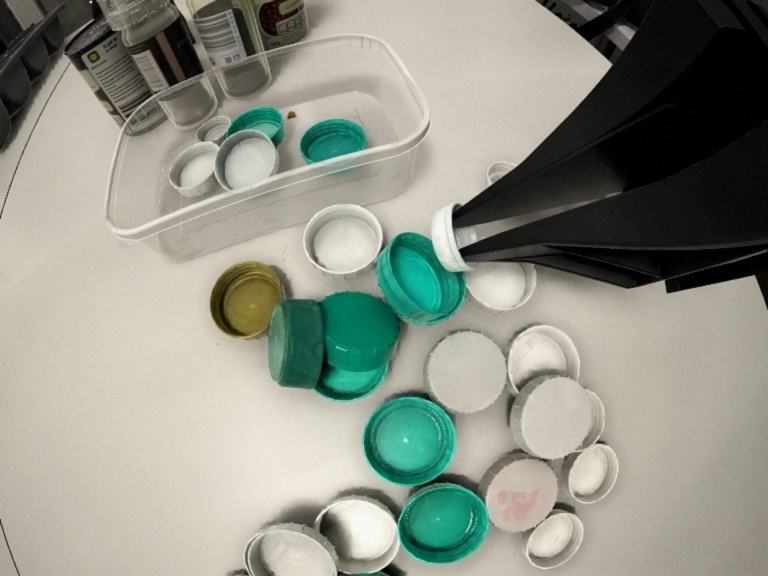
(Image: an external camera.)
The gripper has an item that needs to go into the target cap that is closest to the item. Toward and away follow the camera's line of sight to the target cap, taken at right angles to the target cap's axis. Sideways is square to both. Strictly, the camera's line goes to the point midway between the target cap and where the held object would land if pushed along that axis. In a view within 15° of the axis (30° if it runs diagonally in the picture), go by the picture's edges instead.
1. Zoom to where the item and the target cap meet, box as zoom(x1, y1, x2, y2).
zoom(320, 130, 520, 330)
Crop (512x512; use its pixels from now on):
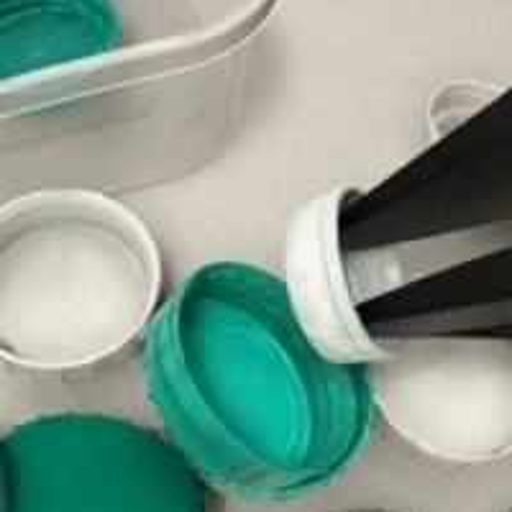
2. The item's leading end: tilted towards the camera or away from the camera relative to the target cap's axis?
towards
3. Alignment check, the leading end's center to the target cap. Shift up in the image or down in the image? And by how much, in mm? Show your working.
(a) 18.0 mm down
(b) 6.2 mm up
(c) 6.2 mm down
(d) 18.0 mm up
Leading end at [317, 285], target cap at [273, 362]
Gap along the axis ≈ 16.1 mm
Pushed straight in, it lands at [253, 332]
Its miss has a component of 36.2 px up in the image
Scale that way ≈ 5.83 px/mm
Offset = 36.2 / 5.83 = 6.2 mm
Answer: c
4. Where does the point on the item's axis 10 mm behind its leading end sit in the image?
[374, 271]
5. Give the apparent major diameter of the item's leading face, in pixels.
163 px
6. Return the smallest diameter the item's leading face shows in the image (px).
64 px
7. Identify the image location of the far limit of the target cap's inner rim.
[323, 325]
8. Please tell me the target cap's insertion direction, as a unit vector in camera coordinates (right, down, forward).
[-0.58, 0.41, 0.70]
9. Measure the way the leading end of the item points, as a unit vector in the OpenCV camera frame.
[-0.80, 0.16, 0.57]
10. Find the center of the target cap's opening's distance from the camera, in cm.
14.7 cm
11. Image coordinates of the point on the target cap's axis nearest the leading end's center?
[339, 317]
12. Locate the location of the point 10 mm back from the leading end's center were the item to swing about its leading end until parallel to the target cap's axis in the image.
[361, 253]
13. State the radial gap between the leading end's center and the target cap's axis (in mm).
6.2 mm
